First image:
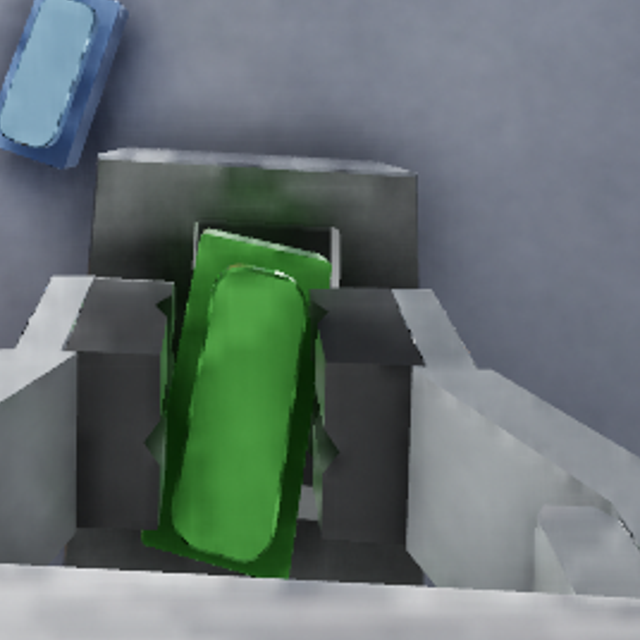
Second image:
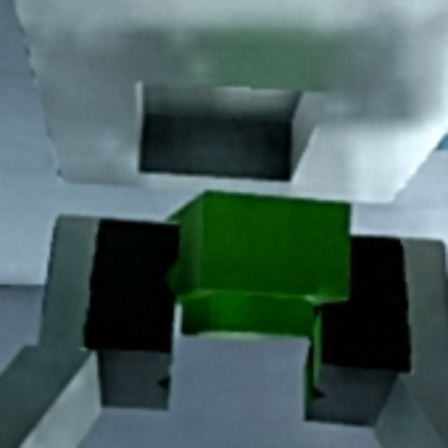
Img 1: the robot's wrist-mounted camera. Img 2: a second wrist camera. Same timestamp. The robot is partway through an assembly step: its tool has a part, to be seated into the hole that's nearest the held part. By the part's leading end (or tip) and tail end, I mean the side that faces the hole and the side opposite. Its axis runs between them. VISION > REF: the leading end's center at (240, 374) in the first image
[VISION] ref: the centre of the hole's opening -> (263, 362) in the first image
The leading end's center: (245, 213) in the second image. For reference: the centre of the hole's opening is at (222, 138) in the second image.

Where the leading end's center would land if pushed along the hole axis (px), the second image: (248, 142)
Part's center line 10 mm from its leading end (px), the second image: (242, 300)

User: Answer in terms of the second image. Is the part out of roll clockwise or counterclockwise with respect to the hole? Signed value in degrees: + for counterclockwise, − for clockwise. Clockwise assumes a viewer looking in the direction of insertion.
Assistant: -9

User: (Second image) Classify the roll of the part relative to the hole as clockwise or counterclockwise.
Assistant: Clockwise
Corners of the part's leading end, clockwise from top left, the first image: (204, 227), (323, 254), (282, 541), (149, 505)

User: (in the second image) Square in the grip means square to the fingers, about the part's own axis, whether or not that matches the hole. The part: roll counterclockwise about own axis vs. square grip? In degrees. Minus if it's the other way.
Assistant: -10
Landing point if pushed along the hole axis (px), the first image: (239, 351)
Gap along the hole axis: 8.8 mm

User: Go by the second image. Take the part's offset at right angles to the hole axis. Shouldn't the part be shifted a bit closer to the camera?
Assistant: Yes

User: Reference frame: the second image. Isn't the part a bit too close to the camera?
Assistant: No
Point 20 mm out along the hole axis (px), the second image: (215, 306)
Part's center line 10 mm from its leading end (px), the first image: (241, 395)
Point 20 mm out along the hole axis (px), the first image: (270, 426)
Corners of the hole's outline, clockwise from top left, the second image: (135, 81), (331, 93), (290, 182), (137, 173)

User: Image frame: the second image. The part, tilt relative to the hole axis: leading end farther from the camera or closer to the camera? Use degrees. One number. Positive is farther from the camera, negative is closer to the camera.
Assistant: -6
